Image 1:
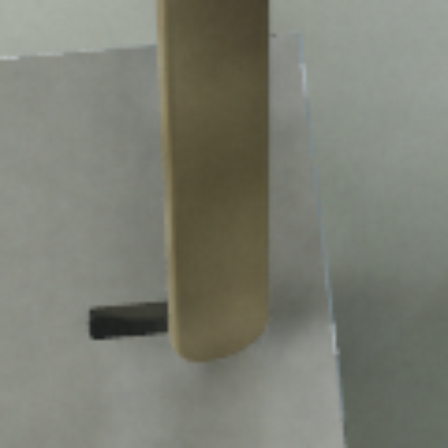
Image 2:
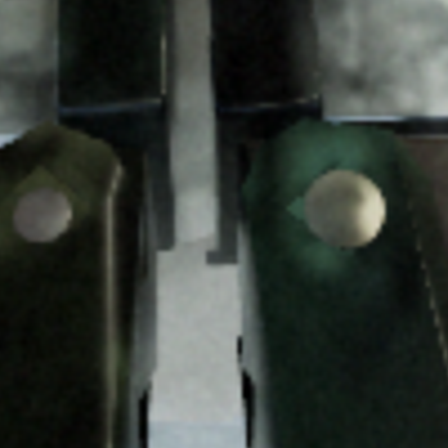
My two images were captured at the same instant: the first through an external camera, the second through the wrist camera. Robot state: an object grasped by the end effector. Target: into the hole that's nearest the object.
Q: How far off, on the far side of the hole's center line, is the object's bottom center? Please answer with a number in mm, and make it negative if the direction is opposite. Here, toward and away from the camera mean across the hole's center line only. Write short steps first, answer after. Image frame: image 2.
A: Image 2: bottom at (198, 233), hole at (235, 256)
Image 1: bottom at (220, 351), hole at (145, 319)
Let g be the gap along the axis, d the offset away from image 2's camera, and s the offset to the right in image 2
s ≈ -4.6 mm
In image 2 it looks 2.6 mm out along the axis: 0.44 g + 0.9 d + 0.02 s = 2.6
In image 1 it looks -2.3 mm out along the axis: 0.35 g - 0.94 d - 0.02 s = -2.3
Solving: g = 0.5 mm, d = 2.7 mm
So: 2.7
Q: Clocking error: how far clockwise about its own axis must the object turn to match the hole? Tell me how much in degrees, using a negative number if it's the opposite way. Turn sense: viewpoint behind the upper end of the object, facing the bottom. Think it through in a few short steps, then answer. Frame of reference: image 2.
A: Across its bottom, its midline runs from (177, 240) to (219, 227)
Matched to the hole, that would run from (177, 234) to (220, 232)
So it's rolled about 14° counterclockwise
So: 14
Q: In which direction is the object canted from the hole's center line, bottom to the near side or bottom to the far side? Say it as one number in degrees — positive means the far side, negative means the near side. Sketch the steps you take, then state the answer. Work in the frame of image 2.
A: If it were straight, the object would be seen about 27° from end-on
It's seen about 16° from end-on
Its upper end leans 27 - 16 = 11° to the near side, so its bottom points to the far side
So: 11
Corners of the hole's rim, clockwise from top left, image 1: (86, 308), (200, 297), (204, 329), (89, 340)
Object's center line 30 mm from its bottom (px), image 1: (214, 80)
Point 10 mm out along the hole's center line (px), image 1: (142, 262)
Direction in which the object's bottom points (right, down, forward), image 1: [-0.03, 0.57, 0.82]
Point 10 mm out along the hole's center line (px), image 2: (235, 216)
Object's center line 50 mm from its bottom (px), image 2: (191, 84)
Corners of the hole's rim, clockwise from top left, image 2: (206, 249), (263, 247), (264, 264), (206, 266)
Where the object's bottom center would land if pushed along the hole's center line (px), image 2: (198, 236)
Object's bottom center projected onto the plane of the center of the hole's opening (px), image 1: (220, 354)
